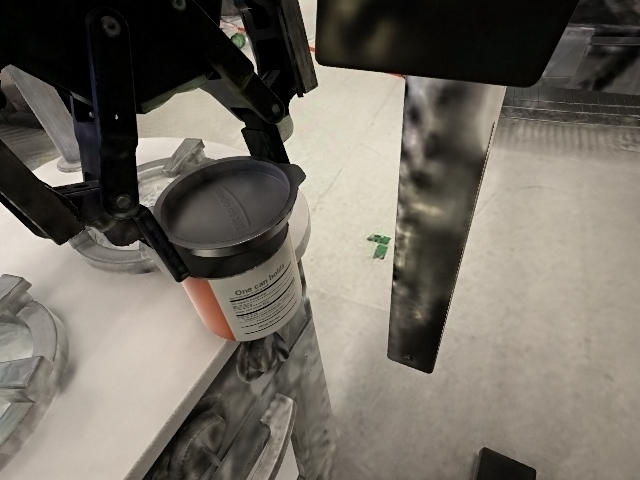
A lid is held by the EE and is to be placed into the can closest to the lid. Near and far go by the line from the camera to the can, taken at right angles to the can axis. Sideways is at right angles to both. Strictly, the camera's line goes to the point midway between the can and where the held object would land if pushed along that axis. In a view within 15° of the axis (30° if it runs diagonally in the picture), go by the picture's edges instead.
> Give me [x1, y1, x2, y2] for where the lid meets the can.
[120, 110, 390, 380]
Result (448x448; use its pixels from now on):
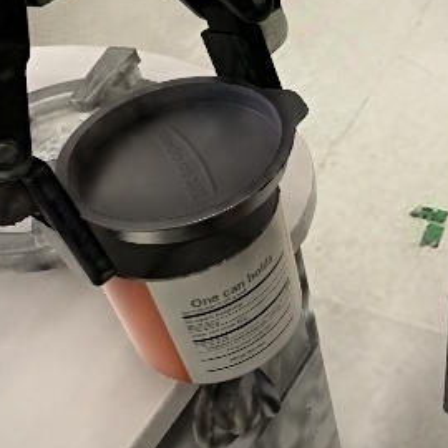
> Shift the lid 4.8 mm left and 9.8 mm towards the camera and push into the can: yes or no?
No. That move goes the wrong way. Move the lid 4.8 mm left and 9.8 mm away from the camera. Then push it straight in.
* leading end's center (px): [183, 165]
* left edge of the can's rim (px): [81, 237]
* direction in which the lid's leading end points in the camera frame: [0.10, 0.70, 0.71]
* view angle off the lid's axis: 52 degrees
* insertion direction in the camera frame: [0.10, 0.71, 0.70]
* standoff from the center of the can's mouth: 21.3 mm
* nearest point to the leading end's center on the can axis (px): [159, 151]
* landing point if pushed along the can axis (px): [201, 218]
